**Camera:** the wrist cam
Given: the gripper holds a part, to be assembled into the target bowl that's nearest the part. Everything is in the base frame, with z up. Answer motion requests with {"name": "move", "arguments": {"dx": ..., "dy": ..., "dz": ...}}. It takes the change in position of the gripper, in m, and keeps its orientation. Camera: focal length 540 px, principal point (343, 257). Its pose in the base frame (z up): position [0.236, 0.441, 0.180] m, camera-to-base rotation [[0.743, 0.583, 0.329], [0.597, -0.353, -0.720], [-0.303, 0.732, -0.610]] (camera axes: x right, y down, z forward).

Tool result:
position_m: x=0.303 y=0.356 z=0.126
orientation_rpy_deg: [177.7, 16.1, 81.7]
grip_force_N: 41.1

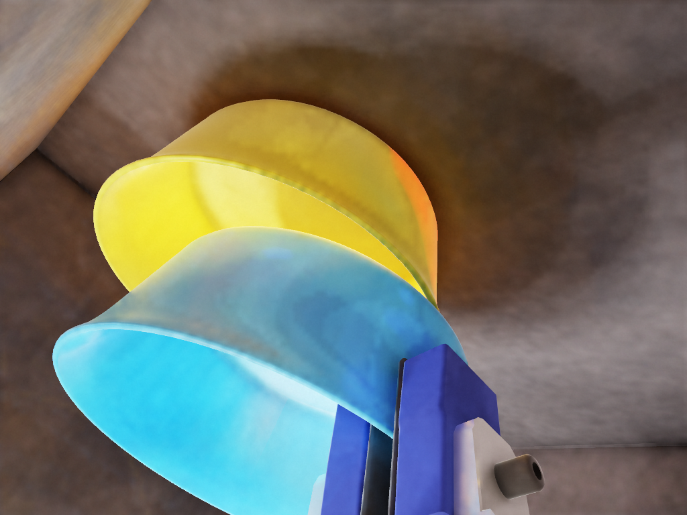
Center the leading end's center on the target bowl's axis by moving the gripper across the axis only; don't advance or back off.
{"name": "move", "arguments": {"dx": -0.018, "dy": -0.010, "dz": 0.000}}
